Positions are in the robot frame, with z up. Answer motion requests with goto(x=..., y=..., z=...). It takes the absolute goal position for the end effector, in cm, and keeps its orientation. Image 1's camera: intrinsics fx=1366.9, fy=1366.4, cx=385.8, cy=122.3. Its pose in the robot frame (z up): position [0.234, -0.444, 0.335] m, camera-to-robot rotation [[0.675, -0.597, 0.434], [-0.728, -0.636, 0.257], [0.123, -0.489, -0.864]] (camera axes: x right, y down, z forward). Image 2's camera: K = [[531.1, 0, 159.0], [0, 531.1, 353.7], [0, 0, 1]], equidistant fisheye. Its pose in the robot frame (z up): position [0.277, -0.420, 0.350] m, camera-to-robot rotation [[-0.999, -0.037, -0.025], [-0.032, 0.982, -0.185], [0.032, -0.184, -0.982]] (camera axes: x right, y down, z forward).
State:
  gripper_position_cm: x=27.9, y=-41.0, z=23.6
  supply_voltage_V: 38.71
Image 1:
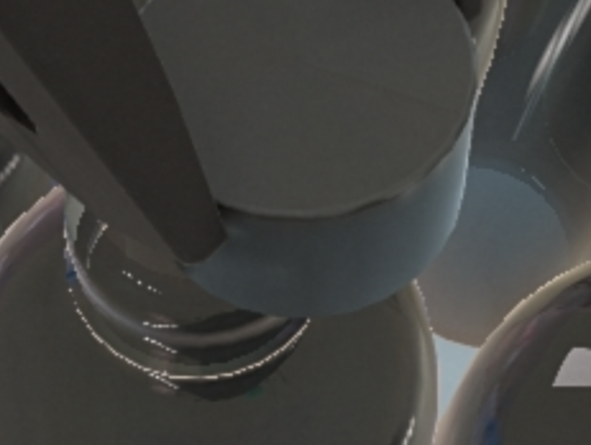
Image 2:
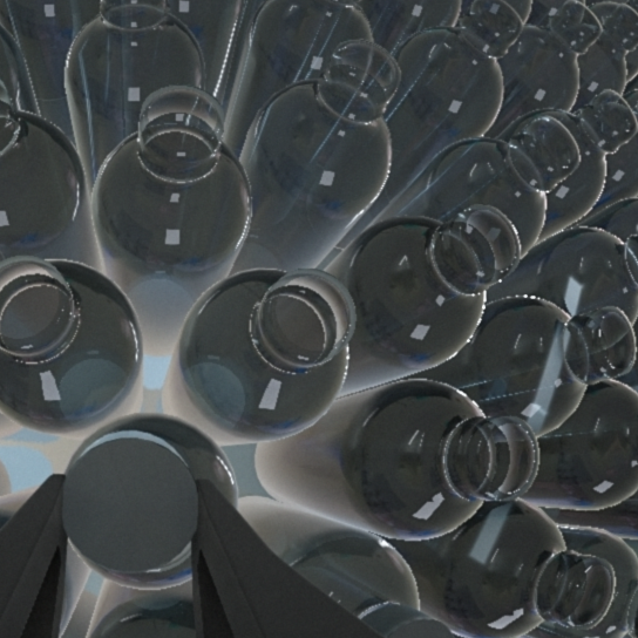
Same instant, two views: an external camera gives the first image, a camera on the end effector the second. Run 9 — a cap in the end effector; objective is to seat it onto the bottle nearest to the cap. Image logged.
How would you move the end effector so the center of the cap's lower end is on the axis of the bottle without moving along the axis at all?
goto(x=27.4, y=-40.2, z=23.6)
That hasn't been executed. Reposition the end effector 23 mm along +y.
goto(x=27.9, y=-38.7, z=23.6)
